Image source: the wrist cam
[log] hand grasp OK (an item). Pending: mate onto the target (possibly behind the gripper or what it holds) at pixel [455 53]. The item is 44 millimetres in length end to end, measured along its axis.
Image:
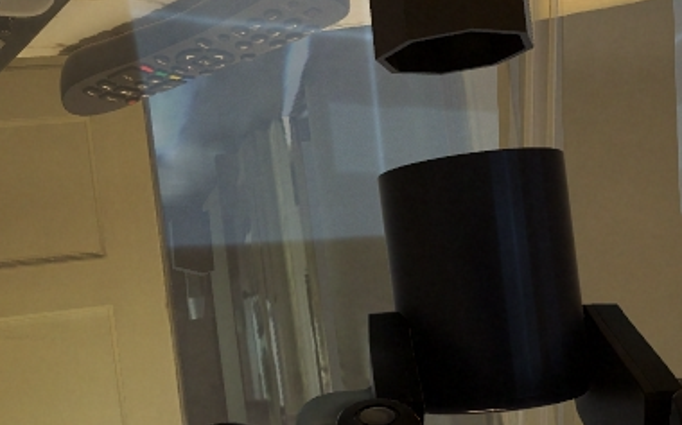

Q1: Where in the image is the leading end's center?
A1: [469, 165]
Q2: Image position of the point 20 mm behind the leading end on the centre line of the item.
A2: [482, 272]
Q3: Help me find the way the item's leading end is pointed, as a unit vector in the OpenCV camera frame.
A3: [-0.12, -0.99, 0.03]
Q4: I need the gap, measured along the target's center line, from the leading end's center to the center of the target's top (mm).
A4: 19
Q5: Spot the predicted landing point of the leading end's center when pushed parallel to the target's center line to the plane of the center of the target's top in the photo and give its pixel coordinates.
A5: [457, 63]
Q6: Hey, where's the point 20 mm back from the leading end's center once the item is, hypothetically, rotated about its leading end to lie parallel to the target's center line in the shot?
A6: [480, 272]
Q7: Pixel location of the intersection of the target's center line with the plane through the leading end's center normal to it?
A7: [467, 160]
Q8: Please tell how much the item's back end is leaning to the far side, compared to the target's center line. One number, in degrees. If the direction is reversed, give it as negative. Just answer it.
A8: 1
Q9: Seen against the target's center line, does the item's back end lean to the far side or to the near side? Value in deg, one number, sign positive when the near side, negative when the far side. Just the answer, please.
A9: -1
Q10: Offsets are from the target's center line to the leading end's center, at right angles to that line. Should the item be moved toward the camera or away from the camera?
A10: toward the camera
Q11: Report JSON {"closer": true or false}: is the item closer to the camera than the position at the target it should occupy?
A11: {"closer": false}
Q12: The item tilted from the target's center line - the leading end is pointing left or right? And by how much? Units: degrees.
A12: 1° left
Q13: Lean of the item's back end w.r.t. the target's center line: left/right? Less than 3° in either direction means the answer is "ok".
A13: ok
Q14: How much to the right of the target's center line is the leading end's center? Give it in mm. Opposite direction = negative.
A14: 0
